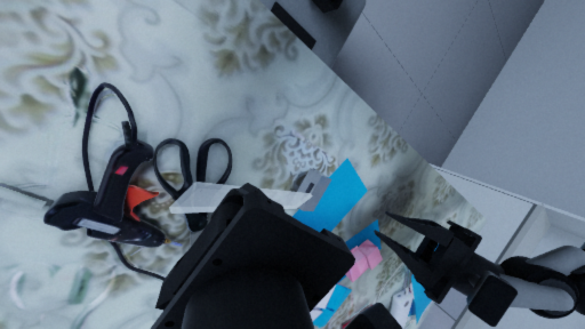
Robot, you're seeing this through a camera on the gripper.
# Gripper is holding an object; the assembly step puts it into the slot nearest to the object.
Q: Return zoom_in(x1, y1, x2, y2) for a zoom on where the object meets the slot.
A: zoom_in(240, 140, 360, 260)
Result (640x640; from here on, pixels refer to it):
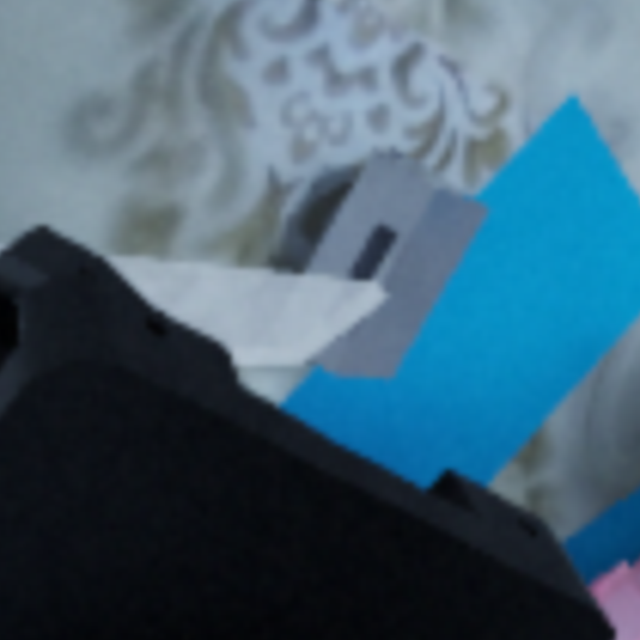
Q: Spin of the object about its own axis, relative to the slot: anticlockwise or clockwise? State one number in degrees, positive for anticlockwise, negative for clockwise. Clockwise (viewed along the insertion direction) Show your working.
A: Across its leading end, its midline runs from (334, 314) to (344, 331)
Matched to the slot, that would run from (332, 317) to (347, 328)
So it's rolled about 23° clockwise
Final answer: -23
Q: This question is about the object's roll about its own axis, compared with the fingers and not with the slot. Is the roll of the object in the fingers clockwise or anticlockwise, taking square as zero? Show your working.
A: Across its leading end, its midline runs from (334, 314) to (344, 331)
Square in the fingers, that would run from (333, 316) to (346, 329)
So it's rolled about 13° clockwise
Final answer: clockwise
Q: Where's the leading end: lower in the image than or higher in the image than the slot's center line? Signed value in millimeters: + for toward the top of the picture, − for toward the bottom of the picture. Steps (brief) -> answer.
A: Leading end at (339, 322), slot at (358, 279)
Gap along the axis ≈ 2.4 mm
Pushed straight in, it lands at (344, 323)
Its miss has a component of 45.9 px toward the bottom of the picture
Scale that way ≈ 3.85 px/mm
Offset = 45.9 / 3.85 = 11.9 mm
Final answer: -11.9
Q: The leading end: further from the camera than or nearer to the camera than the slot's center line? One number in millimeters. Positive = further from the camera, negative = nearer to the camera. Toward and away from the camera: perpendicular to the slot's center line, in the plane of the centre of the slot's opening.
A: 2.1
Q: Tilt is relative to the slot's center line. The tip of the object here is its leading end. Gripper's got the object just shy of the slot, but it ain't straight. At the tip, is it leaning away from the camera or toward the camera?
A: Away
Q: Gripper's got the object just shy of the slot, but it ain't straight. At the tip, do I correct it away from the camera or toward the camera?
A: Toward
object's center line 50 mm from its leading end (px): (246, 320)
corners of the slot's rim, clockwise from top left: (378, 220), (398, 233), (338, 338), (319, 324)
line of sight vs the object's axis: 25°
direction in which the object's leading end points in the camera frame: [0.46, 0.15, 0.87]
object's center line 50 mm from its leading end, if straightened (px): (236, 307)
